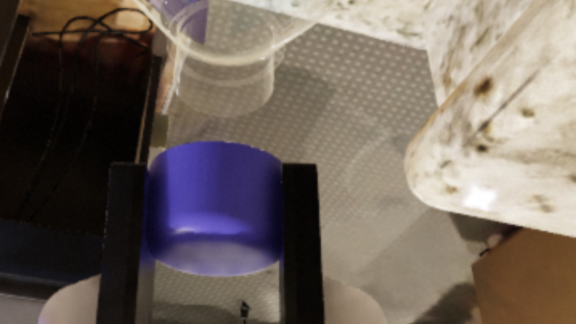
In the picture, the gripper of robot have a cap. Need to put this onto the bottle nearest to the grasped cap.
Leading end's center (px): (219, 174)
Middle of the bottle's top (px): (223, 85)
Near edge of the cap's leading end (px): (221, 139)
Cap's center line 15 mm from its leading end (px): (215, 236)
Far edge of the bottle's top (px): (221, 117)
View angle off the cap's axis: 63.5 degrees
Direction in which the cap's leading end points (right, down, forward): [0.04, -0.88, 0.48]
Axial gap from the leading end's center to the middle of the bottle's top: 28 mm
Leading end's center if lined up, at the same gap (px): (217, 178)
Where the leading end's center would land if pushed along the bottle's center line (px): (224, 80)
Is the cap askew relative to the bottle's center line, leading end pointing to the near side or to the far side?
Near side
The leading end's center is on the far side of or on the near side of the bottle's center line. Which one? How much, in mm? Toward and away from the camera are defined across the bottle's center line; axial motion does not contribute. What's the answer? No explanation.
Near side, 2 mm
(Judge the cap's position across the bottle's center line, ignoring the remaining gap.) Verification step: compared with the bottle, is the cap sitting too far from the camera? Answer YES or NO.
NO
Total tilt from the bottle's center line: 7.7 degrees
